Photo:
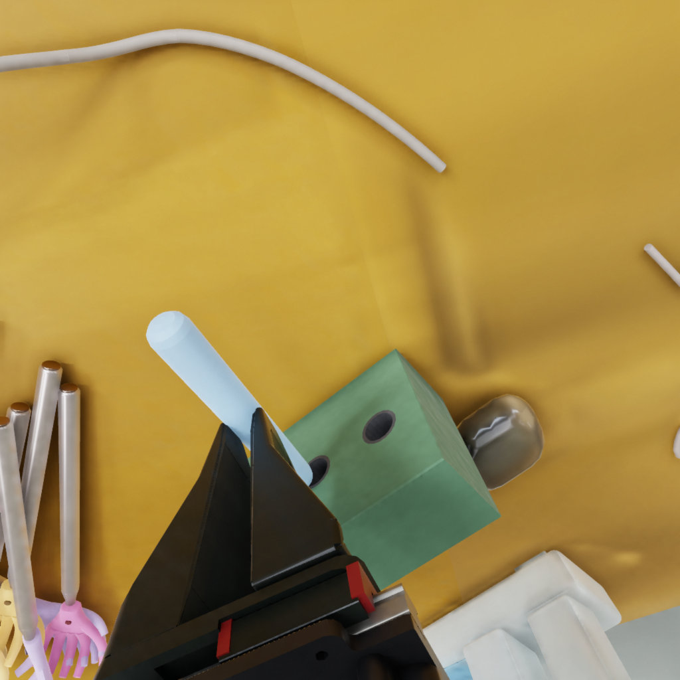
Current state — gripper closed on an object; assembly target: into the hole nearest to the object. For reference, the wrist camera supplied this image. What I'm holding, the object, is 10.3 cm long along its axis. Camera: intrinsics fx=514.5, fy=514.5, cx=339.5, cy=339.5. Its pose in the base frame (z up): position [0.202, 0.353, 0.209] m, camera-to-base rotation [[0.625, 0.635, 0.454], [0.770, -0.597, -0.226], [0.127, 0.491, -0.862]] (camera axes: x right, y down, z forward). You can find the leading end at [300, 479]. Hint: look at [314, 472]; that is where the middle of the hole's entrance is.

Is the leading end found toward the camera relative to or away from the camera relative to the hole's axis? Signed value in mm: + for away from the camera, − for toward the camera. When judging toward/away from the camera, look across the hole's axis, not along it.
-3
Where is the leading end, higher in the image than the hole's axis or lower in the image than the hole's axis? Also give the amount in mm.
lower, 6 mm
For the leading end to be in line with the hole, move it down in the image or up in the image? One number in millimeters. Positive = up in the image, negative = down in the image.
+6
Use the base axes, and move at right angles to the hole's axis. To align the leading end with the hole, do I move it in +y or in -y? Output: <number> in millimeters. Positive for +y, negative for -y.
+4
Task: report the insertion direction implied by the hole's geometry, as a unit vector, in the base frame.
[1.00, 0.00, 0.00]
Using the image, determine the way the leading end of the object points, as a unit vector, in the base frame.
[0.93, -0.28, -0.26]
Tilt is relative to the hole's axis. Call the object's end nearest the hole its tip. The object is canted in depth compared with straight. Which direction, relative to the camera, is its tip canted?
Away from the camera
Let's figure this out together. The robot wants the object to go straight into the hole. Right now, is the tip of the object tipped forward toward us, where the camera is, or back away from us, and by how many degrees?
Back away from us, 21 degrees.
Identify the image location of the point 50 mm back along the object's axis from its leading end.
[246, 418]
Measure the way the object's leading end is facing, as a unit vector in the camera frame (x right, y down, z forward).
[0.33, 0.63, 0.71]
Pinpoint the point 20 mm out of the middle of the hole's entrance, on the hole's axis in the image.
[283, 447]
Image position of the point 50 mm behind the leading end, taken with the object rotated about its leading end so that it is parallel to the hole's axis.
[213, 412]
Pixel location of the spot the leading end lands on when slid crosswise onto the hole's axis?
[306, 465]
